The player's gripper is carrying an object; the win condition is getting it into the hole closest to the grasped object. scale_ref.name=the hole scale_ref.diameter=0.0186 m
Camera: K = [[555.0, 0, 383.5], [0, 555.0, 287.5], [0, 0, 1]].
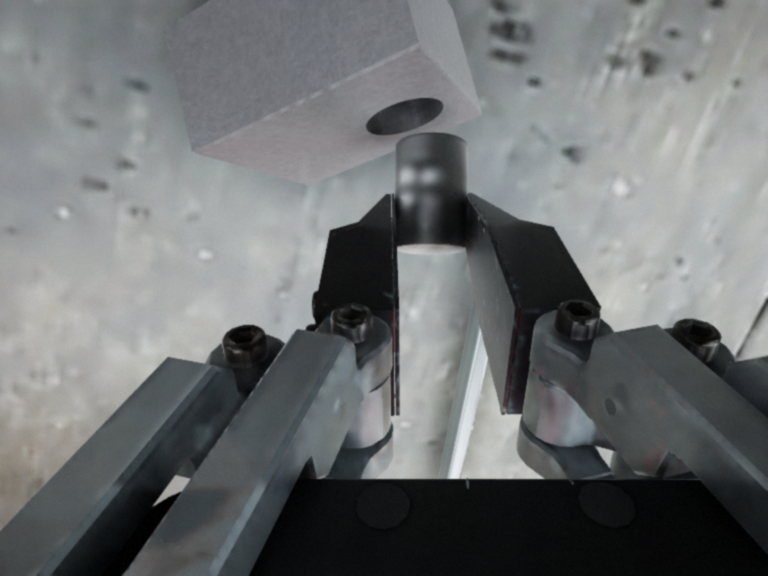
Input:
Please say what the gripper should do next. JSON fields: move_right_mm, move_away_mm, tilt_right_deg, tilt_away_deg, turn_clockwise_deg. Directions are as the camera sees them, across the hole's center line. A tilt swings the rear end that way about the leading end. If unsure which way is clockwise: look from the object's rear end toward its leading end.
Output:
{"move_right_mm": -4.4, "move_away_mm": -2.2, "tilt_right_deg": 15, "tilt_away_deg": 1, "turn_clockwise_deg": 0}
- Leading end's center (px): (431, 144)
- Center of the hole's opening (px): (404, 117)
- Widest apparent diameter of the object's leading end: 72 px
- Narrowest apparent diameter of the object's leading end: 24 px
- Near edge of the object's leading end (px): (429, 131)
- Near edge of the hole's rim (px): (399, 102)
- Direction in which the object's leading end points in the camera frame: [0.02, -1.00, 0.07]
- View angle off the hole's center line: 69 deg
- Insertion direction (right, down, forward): [-0.25, -0.96, 0.09]
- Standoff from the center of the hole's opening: 7.2 mm
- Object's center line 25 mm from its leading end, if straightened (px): (459, 245)
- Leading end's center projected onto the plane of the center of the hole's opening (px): (423, 115)
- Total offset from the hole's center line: 5.0 mm
